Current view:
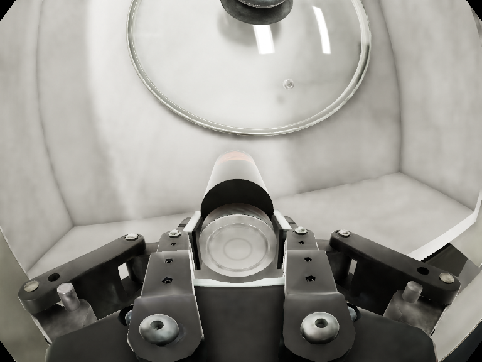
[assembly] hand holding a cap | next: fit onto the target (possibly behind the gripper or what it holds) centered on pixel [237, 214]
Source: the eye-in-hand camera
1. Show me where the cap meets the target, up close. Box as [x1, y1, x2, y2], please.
[150, 150, 300, 300]
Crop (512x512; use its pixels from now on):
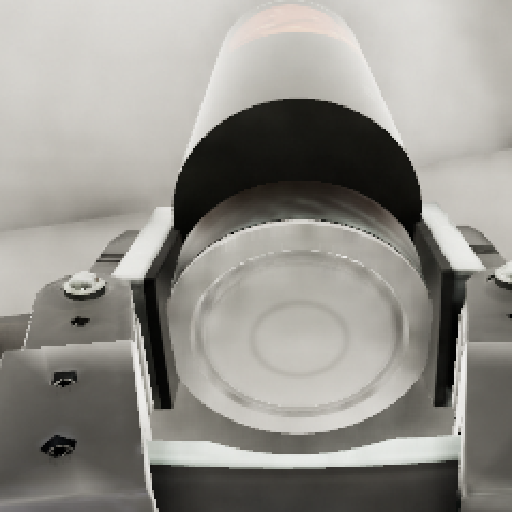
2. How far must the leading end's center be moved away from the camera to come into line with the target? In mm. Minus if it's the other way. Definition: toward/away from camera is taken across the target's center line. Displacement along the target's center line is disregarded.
-12
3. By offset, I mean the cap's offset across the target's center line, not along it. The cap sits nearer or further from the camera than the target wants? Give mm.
Further, 12 mm.
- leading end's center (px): (298,291)
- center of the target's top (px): (297,218)
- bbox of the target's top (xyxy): [172, 98, 423, 319]
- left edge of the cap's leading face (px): (175,294)
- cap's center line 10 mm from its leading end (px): (299,329)
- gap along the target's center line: 4 mm
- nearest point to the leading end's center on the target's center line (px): (298,229)
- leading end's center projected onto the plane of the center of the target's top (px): (297,279)
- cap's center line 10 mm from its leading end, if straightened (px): (300,329)
